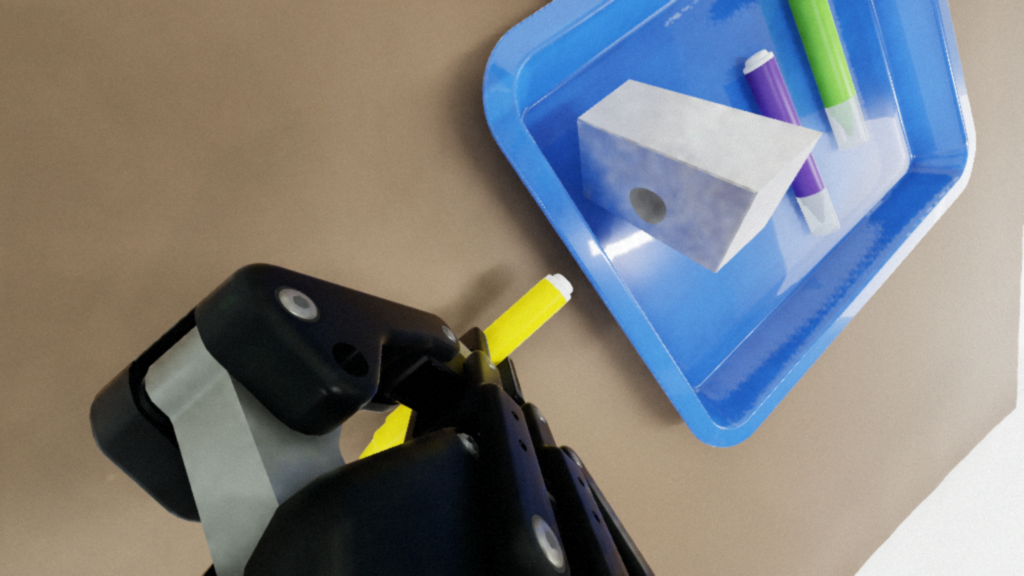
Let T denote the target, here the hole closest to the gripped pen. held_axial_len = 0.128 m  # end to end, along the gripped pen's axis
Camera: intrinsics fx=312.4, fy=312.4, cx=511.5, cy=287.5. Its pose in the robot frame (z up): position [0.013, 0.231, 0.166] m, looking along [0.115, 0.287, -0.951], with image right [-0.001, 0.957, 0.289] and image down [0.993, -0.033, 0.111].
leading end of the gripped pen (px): (566, 281)
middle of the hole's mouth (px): (647, 206)
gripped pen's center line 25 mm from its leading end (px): (525, 317)
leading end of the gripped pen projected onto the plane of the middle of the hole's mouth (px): (640, 217)

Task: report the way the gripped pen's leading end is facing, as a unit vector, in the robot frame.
[-0.65, 0.75, 0.10]

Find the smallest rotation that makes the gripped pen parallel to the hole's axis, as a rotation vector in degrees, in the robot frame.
[-4, -3, -3]

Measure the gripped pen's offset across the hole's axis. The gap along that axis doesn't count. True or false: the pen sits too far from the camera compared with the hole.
True

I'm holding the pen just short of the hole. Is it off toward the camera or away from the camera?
It's off away from the camera.

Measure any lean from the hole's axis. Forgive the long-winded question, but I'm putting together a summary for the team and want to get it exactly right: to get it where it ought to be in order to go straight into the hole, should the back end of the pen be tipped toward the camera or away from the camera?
Toward

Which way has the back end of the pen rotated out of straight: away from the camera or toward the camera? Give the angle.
Away from the camera, 6°

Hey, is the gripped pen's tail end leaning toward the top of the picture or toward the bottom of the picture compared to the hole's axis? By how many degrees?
1° down

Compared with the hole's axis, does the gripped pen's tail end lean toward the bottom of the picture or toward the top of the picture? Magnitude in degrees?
1° down
